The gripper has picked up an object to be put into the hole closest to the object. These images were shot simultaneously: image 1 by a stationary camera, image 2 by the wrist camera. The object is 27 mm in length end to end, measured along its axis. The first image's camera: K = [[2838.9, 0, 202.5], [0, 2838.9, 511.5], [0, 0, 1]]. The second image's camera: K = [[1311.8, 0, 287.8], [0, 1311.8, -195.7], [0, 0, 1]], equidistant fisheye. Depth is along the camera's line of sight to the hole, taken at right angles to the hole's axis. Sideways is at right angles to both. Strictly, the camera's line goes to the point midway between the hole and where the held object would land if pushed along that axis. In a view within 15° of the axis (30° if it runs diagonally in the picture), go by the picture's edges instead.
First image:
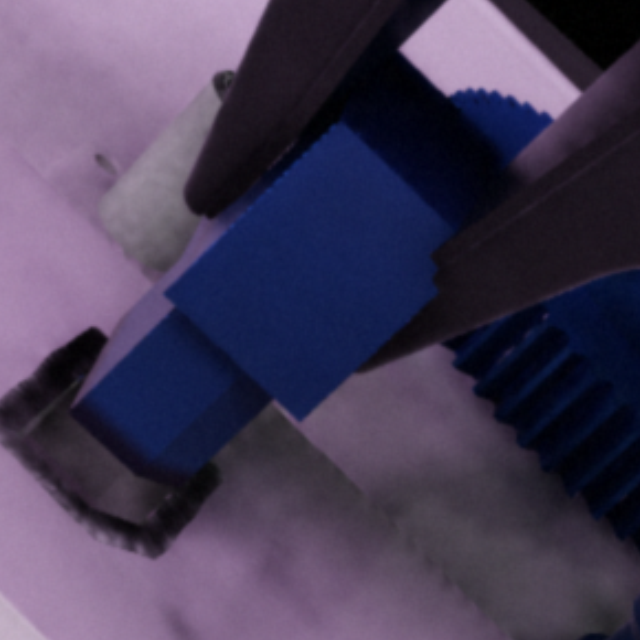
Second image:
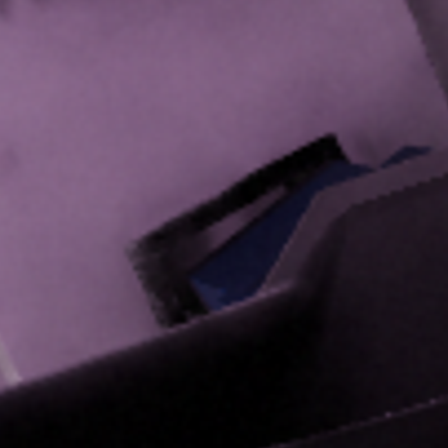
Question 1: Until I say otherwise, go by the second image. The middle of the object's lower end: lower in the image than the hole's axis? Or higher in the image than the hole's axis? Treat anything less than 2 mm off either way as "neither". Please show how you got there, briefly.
Leading end at (282, 254), hole at (264, 254)
Gap along the axis ≈ 3.0 mm
Pushed straight in, it lands at (267, 249)
Its miss has a component of 5.9 px up in the image
Scale that way ≈ 10.85 px/mm
Offset = 5.9 / 10.85 = 0.5 mm
So: neither
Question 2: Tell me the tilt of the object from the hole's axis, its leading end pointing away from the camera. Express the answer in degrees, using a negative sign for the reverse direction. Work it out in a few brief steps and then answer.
Leading end at (282, 254)
10 mm back along its center line: (341, 273)
If it were straight, that would be at (337, 272)
The difference has a component of 4.3 px farther from the camera
At about 10.4 px/mm, that's 4.3 / 10.4 = 0.4 mm
Its back end leans asin(0.4 / 10) = 2° that way, so its leading end points closer to the camera
So: -2
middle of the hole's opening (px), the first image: (116, 444)
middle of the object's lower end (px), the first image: (144, 410)
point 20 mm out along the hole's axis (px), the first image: (314, 242)
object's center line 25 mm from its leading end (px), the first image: (407, 155)
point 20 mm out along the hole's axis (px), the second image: (378, 293)
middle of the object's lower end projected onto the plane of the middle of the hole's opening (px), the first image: (115, 439)
